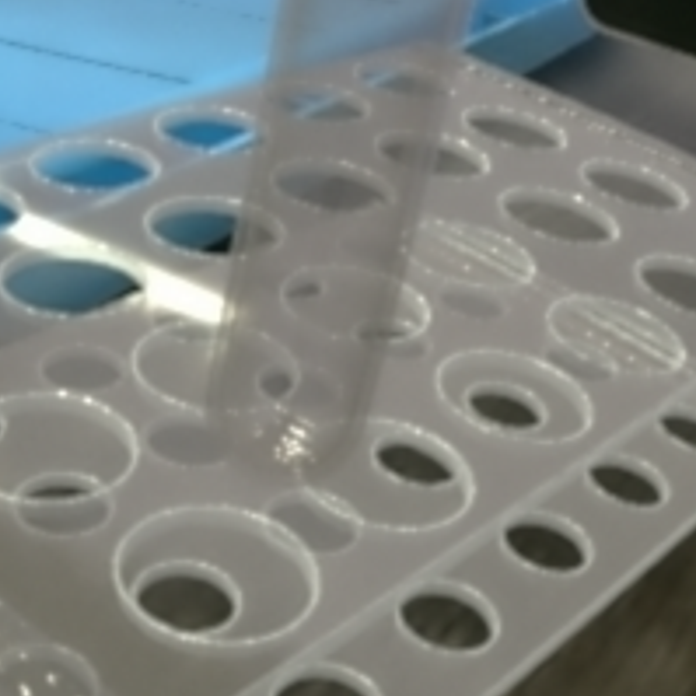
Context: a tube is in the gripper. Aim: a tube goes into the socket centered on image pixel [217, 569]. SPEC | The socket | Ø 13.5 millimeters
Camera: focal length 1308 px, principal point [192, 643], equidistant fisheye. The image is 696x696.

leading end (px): [271, 474]
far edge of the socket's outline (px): [228, 508]
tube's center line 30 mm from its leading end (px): [358, 82]
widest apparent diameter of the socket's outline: 196 px
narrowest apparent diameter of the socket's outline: 129 px
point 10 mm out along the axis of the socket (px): [234, 454]
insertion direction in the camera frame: [-0.10, 0.71, 0.70]
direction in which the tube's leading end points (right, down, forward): [-0.15, 0.76, 0.63]
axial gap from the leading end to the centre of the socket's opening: 2 mm
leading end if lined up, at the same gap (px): [221, 545]
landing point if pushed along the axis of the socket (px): [267, 497]

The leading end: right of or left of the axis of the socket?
right

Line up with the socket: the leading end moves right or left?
left

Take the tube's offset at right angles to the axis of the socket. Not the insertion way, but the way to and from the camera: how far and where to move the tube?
9 mm closer to the camera

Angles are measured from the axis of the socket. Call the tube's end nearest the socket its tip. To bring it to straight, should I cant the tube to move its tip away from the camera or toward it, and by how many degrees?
Tip away from the camera, 5°

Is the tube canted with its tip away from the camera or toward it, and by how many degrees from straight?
Tip toward the camera, 5°

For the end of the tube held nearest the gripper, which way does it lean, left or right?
right

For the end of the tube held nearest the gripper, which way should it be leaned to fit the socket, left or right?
left
